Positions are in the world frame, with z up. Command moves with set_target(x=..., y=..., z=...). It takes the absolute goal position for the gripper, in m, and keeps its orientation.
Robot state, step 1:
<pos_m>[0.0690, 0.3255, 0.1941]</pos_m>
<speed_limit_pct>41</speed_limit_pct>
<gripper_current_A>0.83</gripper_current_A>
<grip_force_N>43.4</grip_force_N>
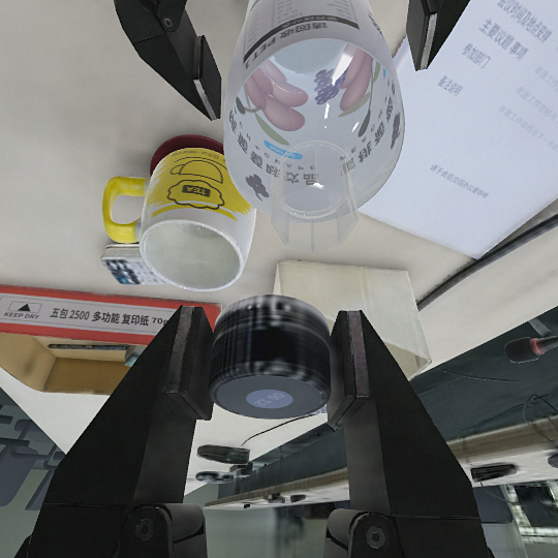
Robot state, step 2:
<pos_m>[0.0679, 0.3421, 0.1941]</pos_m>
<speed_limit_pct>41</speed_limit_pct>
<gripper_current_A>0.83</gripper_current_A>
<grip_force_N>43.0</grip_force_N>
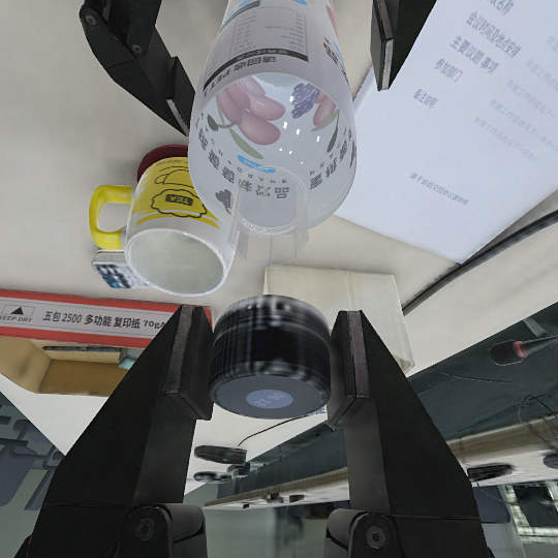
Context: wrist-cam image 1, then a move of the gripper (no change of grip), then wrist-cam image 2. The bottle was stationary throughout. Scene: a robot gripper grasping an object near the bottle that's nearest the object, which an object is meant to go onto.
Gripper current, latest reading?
0.83 A
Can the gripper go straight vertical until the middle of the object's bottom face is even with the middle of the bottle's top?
set_target(x=0.0679, y=0.3421, z=0.1621)
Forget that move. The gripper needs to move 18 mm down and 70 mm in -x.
set_target(x=-0.0021, y=0.3421, z=0.1761)
